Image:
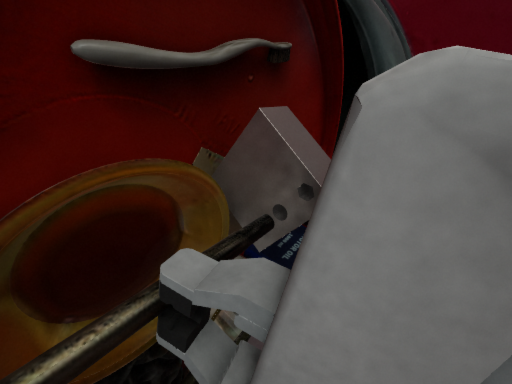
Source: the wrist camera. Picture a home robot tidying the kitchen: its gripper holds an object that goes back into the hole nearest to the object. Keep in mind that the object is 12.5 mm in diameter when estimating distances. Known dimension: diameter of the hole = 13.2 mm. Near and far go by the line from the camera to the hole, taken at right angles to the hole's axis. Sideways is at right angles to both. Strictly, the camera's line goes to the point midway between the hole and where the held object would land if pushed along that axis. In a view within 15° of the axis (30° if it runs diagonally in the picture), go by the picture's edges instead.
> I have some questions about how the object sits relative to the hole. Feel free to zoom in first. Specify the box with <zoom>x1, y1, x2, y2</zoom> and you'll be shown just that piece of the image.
<zoom>220, 170, 330, 280</zoom>
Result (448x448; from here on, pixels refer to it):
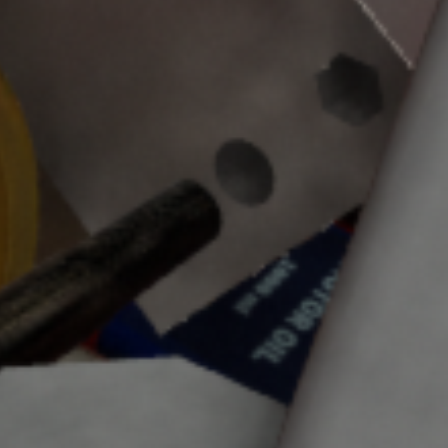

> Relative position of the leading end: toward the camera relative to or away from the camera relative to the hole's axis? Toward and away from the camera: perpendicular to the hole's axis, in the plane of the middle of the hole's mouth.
toward

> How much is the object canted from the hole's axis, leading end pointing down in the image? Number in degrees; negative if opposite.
-1

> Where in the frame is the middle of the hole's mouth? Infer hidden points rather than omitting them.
[243, 173]

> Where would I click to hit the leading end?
[196, 210]

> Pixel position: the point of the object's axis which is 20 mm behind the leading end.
[118, 263]

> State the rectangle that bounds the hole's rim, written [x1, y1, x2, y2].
[214, 139, 274, 206]

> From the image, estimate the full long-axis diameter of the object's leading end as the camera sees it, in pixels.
70

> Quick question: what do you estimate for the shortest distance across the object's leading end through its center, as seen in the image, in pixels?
48

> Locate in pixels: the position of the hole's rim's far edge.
[221, 187]

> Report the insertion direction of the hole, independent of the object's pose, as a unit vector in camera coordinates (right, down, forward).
[0.62, -0.30, 0.72]

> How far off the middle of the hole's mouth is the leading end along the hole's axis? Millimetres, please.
20 mm

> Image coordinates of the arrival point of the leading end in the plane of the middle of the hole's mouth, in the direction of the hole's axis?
[259, 167]
